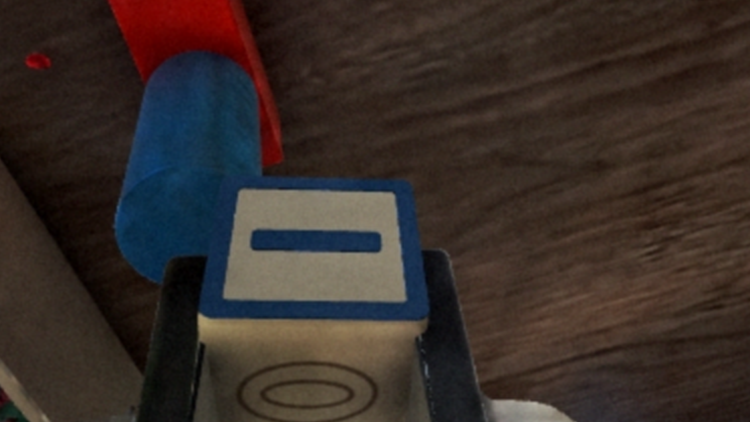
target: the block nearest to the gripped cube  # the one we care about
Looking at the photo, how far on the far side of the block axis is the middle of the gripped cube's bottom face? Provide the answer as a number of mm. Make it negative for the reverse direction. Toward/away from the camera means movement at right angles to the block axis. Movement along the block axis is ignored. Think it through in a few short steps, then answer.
Leading end at (311, 248), block at (190, 234)
Gap along the axis ≈ 23.5 mm
Pushed straight on, it lands at (302, 176)
Its miss has a component of 56.3 px toward the camera
Scale that way ≈ 4.31 px/mm
Offset = 56.3 / 4.31 = 13.1 mm
So: -13.1
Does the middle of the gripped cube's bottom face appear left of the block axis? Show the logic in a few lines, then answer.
Leading end at (311, 248), block at (190, 234)
Gap along the axis ≈ 23.5 mm
Pushed straight on, it lands at (302, 176)
Its miss has a component of 112.2 px right
Scale that way ≈ 5.16 px/mm
Offset = 112.2 / 5.16 = 21.7 mm
So: no
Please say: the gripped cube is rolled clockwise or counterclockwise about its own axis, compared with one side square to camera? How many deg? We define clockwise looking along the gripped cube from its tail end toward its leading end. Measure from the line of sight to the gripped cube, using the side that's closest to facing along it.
clockwise, 4 degrees
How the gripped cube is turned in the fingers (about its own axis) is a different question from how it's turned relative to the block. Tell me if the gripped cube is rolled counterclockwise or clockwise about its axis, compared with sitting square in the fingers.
clockwise
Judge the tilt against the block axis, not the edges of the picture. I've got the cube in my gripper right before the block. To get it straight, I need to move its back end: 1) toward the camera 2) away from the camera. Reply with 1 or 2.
1
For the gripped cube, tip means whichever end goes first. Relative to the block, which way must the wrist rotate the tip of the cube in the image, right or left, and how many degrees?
Left, 3 degrees
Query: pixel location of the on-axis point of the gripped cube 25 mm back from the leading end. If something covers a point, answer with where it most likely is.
(313, 369)
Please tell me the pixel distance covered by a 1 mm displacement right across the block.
5.1
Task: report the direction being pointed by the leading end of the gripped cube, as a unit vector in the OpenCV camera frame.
[-0.04, -0.64, 0.77]
